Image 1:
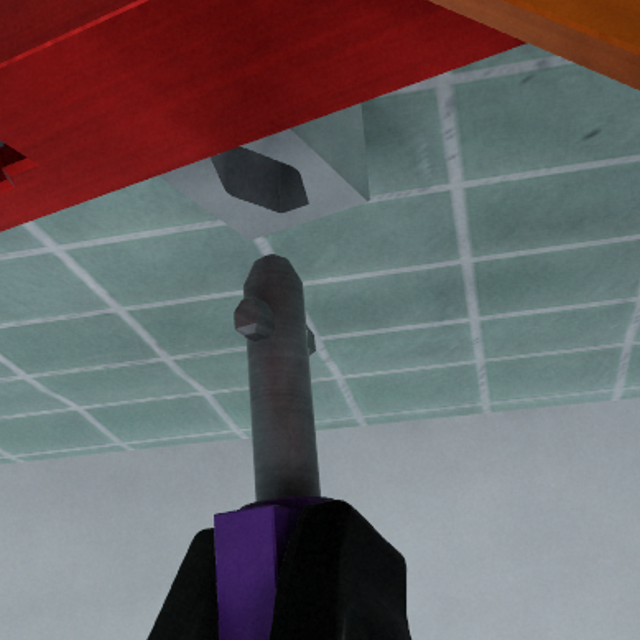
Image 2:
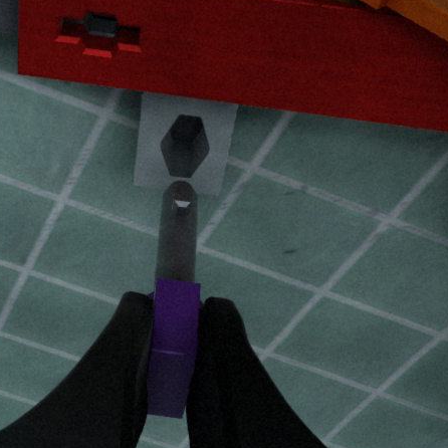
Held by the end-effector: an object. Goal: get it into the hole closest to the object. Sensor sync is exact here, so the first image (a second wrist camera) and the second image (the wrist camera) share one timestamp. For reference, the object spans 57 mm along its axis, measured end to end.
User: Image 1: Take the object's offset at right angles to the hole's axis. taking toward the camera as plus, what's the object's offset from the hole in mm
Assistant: -1.9 mm
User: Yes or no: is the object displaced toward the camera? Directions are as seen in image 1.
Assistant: No
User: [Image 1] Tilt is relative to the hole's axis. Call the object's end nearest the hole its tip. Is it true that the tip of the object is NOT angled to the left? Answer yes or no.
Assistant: no
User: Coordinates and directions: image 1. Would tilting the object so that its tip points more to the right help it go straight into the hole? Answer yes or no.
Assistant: yes
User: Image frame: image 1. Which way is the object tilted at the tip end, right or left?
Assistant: Left
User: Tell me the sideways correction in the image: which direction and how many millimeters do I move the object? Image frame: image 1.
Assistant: Left, 0.9 mm
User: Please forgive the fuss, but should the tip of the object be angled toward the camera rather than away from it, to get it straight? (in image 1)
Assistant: No
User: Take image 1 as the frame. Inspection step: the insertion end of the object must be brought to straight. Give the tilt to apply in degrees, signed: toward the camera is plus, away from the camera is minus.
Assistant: -3°
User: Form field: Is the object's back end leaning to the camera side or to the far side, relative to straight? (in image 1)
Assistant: The back end leans 3° to the far side.
